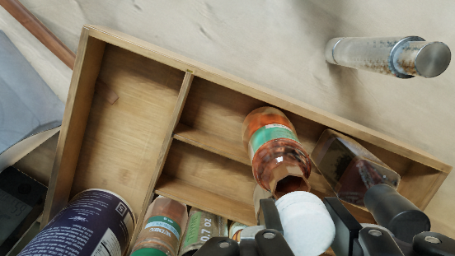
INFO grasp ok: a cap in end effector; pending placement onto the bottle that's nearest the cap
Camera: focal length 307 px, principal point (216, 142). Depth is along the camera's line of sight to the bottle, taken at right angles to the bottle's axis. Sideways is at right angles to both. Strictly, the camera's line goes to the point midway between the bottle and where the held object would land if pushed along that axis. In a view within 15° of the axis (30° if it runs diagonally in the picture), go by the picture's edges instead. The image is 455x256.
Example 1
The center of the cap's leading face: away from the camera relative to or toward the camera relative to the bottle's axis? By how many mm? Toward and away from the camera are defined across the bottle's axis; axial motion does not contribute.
away, 0.1 mm
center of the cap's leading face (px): (298, 214)
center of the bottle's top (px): (291, 190)
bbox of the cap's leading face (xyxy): [270, 190, 325, 238]
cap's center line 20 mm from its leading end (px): (307, 236)
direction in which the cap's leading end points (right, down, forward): [0.03, -0.30, 0.95]
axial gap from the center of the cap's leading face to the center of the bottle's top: 27.2 mm
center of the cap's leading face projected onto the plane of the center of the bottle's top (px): (288, 191)
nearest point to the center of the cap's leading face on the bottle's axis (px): (301, 213)
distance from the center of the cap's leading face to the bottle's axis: 2.0 mm
